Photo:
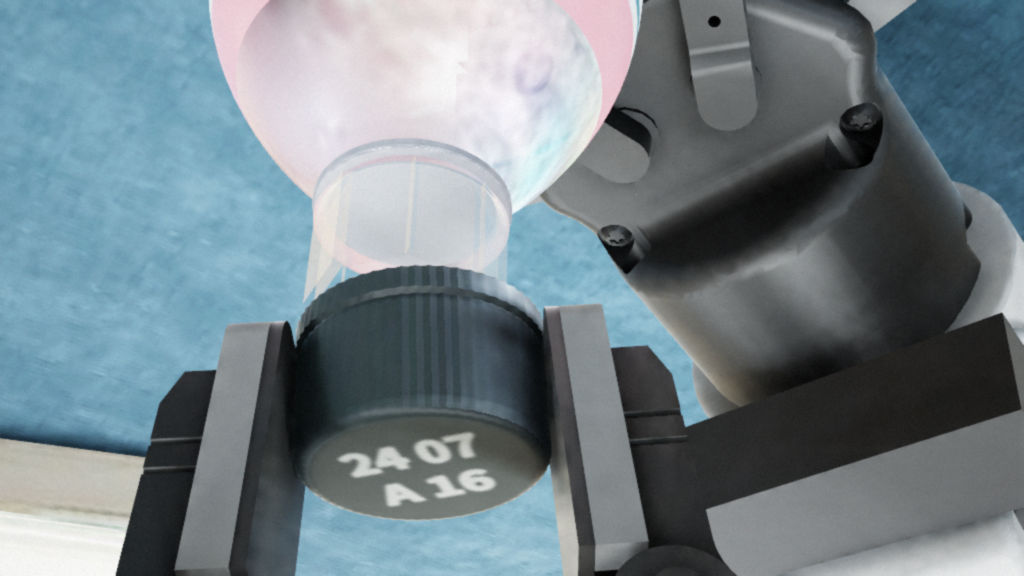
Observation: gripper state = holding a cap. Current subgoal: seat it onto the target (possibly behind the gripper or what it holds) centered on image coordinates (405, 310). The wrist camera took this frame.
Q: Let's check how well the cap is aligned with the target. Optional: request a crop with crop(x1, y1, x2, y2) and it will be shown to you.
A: crop(200, 110, 650, 560)
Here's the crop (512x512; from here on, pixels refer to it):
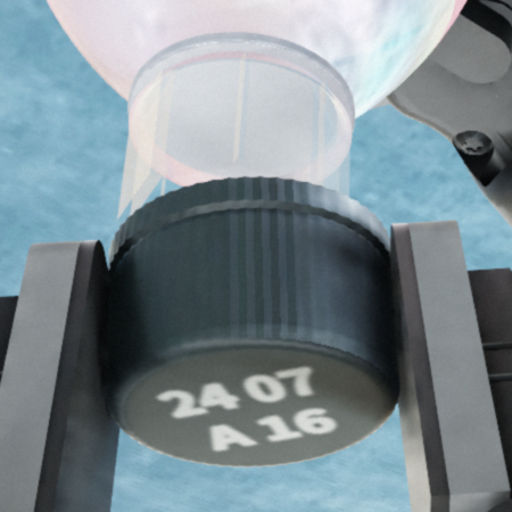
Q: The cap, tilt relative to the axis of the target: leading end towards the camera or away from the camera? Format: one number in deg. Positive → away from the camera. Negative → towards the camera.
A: -1
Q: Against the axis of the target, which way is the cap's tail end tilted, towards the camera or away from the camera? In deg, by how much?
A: away, 1 deg
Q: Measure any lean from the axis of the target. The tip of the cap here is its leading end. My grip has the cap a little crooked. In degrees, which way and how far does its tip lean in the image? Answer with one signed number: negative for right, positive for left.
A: 4°
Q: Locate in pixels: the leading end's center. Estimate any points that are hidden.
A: (251, 258)
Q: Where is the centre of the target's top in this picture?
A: (234, 228)
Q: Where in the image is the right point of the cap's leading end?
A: (391, 259)
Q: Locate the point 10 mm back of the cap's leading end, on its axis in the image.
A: (253, 337)
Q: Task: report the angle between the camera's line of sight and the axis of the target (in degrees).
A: 55 deg
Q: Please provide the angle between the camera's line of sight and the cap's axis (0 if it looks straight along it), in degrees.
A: 57 deg
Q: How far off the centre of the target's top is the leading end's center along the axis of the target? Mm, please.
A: 4.1 mm
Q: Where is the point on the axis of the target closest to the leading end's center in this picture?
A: (232, 259)
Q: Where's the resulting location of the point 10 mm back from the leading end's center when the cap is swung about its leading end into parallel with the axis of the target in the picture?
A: (247, 336)
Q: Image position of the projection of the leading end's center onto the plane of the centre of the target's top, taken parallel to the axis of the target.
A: (253, 227)
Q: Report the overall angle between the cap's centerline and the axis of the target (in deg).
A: 4 deg
